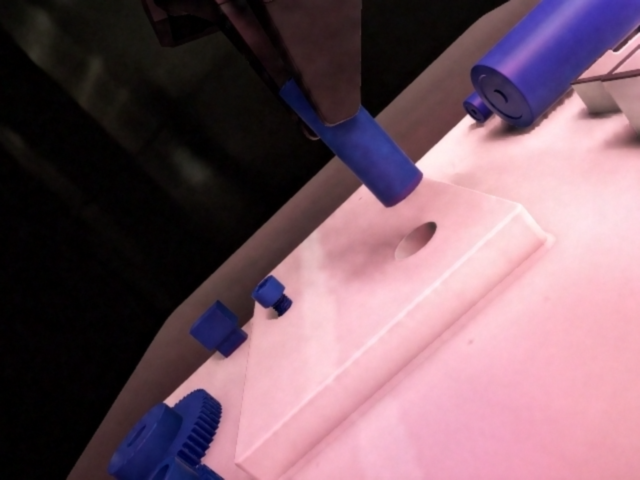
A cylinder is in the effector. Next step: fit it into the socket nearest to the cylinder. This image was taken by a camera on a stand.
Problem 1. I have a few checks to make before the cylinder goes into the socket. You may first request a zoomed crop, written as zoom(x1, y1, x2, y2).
zoom(300, 120, 550, 370)
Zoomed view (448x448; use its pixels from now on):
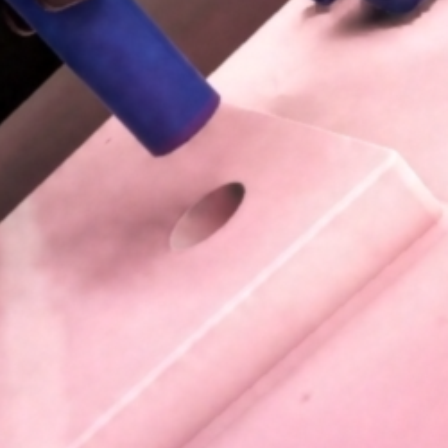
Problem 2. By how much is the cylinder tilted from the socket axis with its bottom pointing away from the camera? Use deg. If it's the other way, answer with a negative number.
-2
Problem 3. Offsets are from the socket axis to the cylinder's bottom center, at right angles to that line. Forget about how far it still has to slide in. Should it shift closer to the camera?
Yes
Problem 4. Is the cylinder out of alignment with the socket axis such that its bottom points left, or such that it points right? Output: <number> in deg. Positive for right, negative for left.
1
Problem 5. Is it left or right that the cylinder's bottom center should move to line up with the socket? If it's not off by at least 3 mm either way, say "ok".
left
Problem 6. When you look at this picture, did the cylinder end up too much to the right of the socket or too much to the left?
right
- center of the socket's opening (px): x=206, y=215
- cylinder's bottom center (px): x=187, y=127
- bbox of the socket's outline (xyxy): [170, 182, 244, 248]
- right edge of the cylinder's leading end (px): x=221, y=96
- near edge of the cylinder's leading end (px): x=196, y=135
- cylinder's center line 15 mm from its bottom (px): x=131, y=67
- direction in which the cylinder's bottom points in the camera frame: [0.70, 0.69, 0.20]
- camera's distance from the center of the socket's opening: 14.6 cm
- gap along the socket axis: 14.0 mm
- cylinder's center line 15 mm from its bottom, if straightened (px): x=132, y=66
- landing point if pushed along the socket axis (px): x=235, y=181
